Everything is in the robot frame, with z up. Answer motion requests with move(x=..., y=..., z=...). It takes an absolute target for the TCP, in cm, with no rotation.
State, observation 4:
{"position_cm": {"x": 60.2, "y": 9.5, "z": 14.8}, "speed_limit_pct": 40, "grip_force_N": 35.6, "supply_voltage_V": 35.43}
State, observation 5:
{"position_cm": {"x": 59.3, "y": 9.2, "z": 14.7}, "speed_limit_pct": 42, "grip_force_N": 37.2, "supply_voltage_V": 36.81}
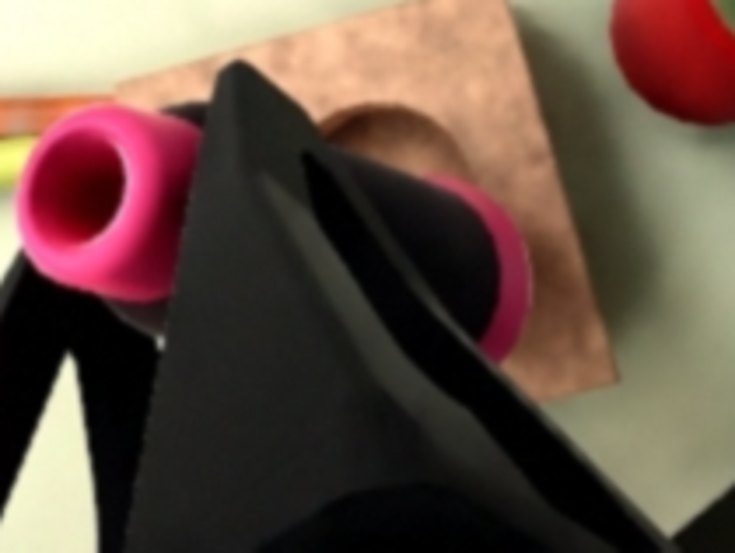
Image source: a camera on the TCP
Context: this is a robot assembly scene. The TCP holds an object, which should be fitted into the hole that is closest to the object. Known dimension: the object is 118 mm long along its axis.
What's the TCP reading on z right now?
14.7 cm
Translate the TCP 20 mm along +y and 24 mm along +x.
move(x=61.7, y=11.2, z=14.7)
